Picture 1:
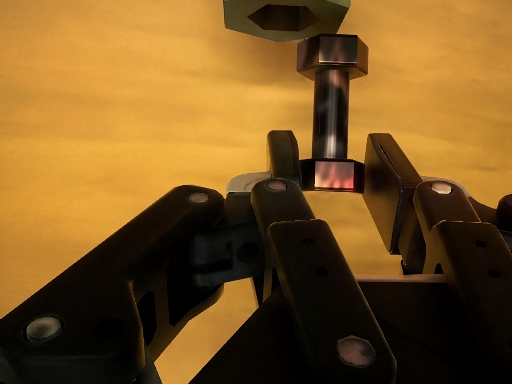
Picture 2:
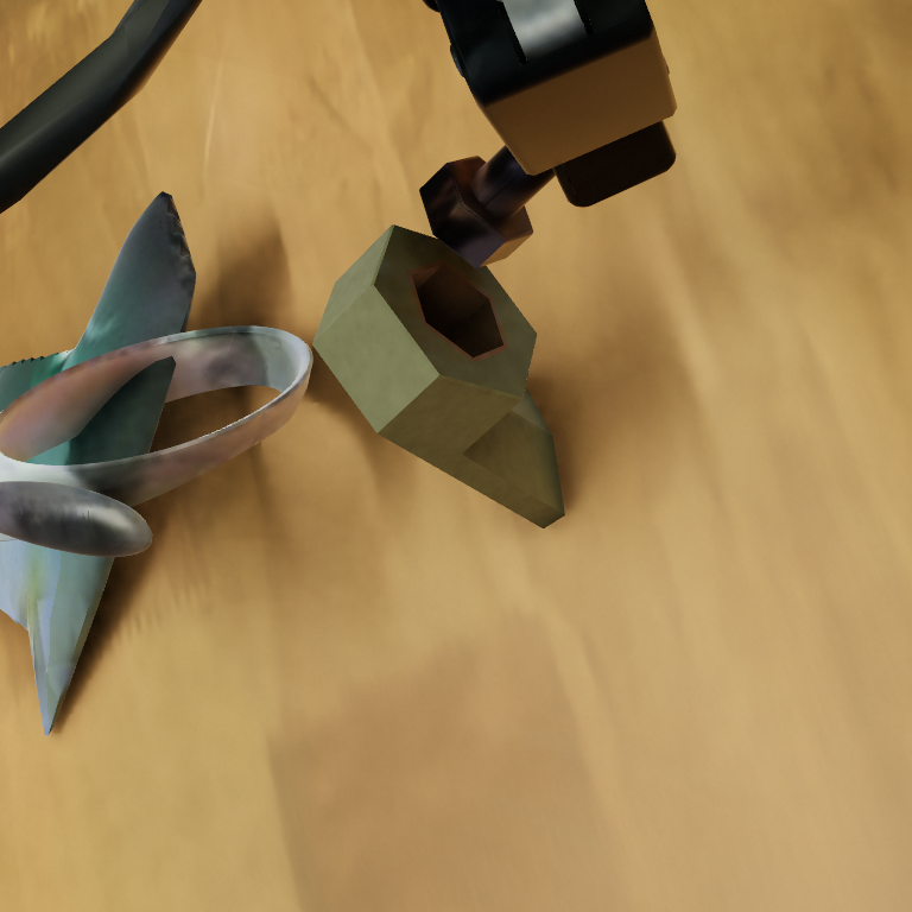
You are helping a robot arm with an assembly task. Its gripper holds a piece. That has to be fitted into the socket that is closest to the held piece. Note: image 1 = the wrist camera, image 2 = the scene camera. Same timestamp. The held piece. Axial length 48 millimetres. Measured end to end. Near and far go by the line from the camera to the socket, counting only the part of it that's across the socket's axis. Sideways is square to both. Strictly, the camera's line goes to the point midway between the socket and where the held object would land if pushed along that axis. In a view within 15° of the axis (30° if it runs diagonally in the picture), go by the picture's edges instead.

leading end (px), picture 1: [333, 41]
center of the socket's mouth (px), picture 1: [283, 18]
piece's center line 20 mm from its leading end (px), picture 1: [331, 104]
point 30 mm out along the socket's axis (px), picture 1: [280, 111]
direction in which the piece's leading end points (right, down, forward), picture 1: [0.04, -1.00, 0.05]
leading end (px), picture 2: [458, 228]
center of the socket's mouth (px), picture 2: [458, 310]
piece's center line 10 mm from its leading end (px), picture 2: [491, 197]
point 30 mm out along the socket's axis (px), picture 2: [555, 218]
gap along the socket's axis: 6.7 mm
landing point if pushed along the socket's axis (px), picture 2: [438, 248]
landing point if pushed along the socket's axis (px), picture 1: [333, 21]
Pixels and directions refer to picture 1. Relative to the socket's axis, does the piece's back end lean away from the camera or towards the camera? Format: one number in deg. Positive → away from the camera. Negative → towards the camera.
1
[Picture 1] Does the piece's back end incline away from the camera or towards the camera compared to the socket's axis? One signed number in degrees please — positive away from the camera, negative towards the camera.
1
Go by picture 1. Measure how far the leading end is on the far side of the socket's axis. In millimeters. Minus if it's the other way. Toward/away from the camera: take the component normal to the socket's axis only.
1.8
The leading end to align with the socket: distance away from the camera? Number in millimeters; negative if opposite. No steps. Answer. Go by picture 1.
-1.8
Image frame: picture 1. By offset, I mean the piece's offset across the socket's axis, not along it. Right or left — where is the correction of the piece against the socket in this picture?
Left
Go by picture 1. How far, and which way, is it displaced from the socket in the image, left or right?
15.9 mm right
